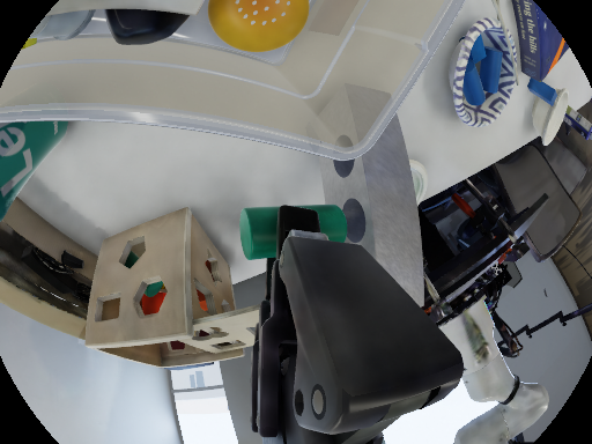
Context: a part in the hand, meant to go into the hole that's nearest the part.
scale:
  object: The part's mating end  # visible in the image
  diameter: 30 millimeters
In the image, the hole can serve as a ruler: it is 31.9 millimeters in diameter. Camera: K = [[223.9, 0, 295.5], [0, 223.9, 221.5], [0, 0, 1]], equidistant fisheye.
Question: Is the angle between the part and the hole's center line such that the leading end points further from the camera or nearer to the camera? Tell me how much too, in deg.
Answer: further, 8°

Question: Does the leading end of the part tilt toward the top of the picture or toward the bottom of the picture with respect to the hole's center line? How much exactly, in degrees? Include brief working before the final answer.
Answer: Leading end at [334, 226]
50 mm back along its center line: [262, 233]
If it were straight, that would be at [259, 235]
The difference has a component of 2.3 px toward the top of the picture
At about 1.7 px/mm, that's 2.3 / 1.7 = 1.4 mm
Its rear end leans asin(1.4 / 50) = 2° that way, so its leading end points toward the bottom of the picture
Answer: down, 2°

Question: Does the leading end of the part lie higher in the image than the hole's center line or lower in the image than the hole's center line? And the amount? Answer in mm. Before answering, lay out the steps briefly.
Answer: Leading end at [334, 226], hole at [352, 220]
Gap along the axis ≈ 16.4 mm
Pushed straight in, it lands at [354, 223]
Its miss has a component of 3.3 px toward the bottom of the picture
Scale that way ≈ 1.42 px/mm
Offset = 3.3 / 1.42 = 2.3 mm
Answer: lower, 2.3 mm

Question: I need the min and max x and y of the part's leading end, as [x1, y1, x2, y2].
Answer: [322, 204, 348, 248]

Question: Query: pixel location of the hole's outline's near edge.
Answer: [365, 218]

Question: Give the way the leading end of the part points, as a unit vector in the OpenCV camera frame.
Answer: [0.90, -0.07, 0.43]

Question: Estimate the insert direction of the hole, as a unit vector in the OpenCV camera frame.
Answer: [0.95, -0.11, 0.30]
